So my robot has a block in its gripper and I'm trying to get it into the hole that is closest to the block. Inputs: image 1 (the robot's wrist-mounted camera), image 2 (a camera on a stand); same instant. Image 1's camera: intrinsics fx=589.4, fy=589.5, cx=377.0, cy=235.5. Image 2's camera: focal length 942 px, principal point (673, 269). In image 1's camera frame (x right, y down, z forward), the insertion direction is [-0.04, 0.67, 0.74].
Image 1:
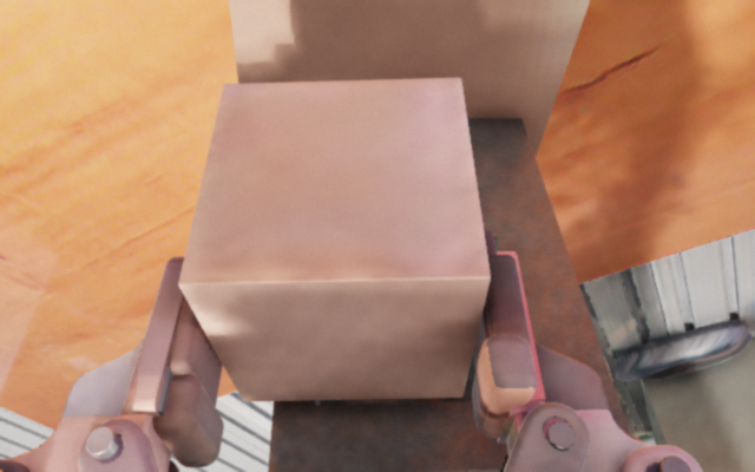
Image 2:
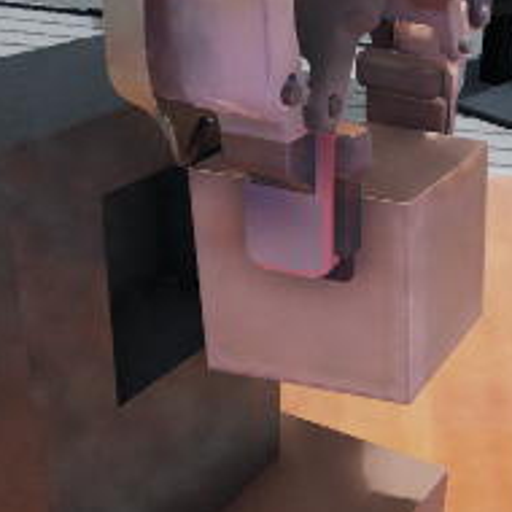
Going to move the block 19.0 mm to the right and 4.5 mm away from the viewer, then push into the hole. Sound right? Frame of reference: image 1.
No. Tilt the block's rear end 3° to the right and 6° away from the viewer, pivoting on its leading end. Then make that move, and guide it straight in.
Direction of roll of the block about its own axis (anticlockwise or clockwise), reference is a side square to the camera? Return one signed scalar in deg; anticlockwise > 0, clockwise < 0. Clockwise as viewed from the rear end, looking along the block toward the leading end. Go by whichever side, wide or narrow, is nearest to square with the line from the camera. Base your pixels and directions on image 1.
-7
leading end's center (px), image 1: (354, 304)
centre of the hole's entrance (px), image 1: (416, 310)
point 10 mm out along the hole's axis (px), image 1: (419, 291)
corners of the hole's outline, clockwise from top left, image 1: (319, 237), (496, 236), (536, 400), (314, 405)
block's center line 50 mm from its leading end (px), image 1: (341, 193)
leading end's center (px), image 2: (259, 233)
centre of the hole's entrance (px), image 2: (193, 259)
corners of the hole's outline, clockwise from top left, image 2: (100, 195), (262, 126), (262, 306), (118, 408)
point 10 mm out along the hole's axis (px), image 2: (226, 269)
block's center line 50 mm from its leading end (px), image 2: (422, 261)
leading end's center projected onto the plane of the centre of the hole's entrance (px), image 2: (238, 227)
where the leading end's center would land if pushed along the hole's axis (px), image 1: (353, 317)
